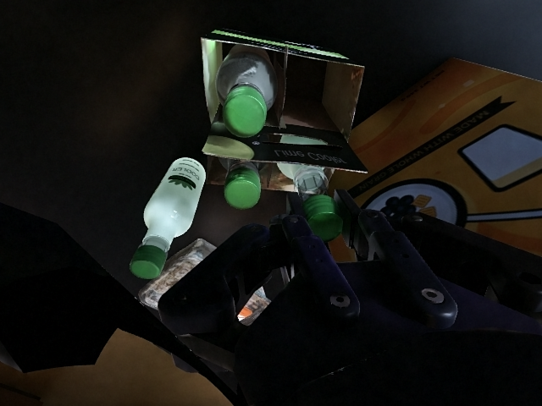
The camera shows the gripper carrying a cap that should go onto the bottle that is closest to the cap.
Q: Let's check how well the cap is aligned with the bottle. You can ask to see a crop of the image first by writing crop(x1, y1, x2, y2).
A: crop(280, 160, 380, 260)
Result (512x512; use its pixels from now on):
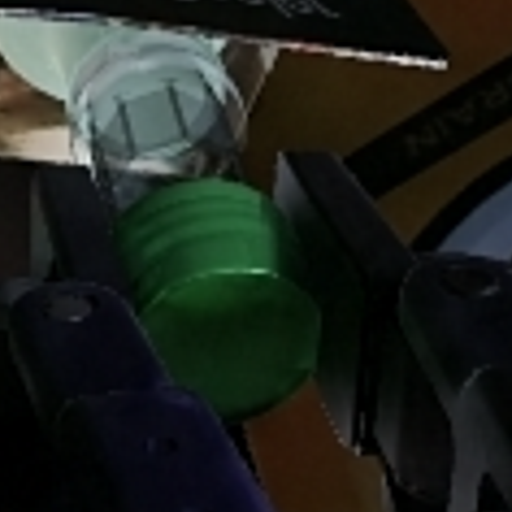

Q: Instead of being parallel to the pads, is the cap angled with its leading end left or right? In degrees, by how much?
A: 1° left

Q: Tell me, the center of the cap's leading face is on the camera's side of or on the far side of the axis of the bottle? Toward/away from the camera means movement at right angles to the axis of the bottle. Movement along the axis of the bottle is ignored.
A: Camera's side

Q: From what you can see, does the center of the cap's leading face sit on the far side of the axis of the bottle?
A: No

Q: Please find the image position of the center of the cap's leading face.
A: (191, 259)

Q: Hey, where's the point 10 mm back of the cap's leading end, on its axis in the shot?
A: (208, 312)

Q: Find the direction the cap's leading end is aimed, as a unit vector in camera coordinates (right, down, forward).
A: [-0.06, -0.60, 0.80]

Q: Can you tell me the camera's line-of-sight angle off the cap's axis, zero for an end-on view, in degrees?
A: 40

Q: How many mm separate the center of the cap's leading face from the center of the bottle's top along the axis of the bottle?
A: 18.2 mm

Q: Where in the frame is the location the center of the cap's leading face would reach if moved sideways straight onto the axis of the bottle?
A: (201, 280)

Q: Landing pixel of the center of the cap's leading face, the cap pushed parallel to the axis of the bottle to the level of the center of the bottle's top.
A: (167, 177)
